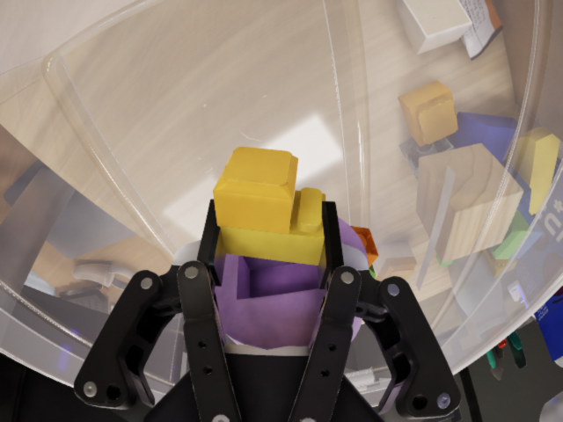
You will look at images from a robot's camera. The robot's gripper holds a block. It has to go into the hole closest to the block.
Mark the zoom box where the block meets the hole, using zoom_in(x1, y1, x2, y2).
zoom_in(180, 150, 380, 350)
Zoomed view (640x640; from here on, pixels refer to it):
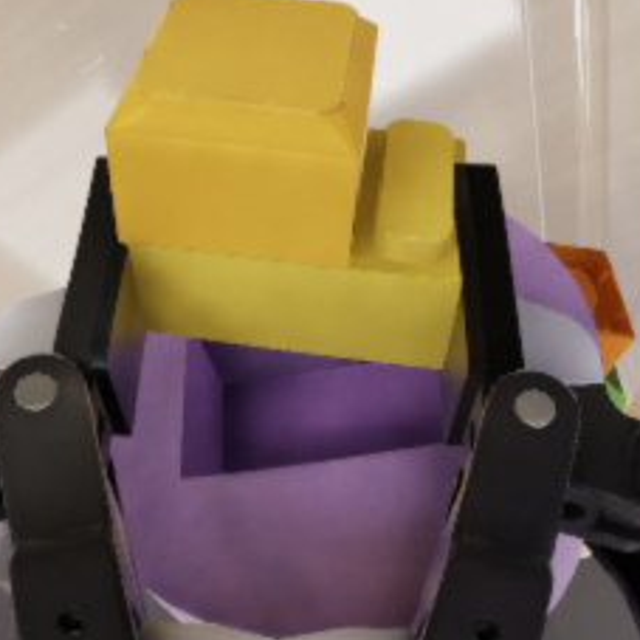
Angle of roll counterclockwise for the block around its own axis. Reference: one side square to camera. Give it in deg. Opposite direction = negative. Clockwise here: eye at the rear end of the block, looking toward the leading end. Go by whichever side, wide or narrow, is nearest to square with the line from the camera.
-5.5
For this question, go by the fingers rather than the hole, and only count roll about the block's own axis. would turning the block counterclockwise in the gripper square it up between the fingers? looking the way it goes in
yes
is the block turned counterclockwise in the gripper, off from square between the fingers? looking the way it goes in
no
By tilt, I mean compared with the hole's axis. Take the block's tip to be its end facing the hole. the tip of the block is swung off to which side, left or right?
left
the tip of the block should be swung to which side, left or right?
right
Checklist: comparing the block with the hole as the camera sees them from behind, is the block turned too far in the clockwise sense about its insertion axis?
Yes
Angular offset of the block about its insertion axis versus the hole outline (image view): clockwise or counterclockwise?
clockwise
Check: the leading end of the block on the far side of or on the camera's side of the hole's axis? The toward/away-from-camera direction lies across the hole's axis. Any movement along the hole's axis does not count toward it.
far side
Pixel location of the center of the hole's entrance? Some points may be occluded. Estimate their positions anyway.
(323, 372)
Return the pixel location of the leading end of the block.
(300, 275)
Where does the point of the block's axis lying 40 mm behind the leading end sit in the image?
(312, 67)
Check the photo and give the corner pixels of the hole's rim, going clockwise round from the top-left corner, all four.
(187, 316), (454, 272), (485, 435), (180, 479)
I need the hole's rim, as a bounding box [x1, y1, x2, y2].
[180, 272, 485, 479]
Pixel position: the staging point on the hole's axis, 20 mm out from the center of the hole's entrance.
(298, 303)
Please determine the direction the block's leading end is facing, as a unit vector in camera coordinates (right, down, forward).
[-0.06, 0.75, 0.66]
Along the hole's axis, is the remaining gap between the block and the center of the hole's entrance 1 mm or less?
no
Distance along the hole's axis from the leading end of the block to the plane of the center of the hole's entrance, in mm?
18.5 mm
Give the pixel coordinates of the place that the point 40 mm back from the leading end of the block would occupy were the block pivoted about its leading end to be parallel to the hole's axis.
(235, 82)
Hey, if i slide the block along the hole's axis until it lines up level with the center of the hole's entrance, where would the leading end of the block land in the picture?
(322, 340)
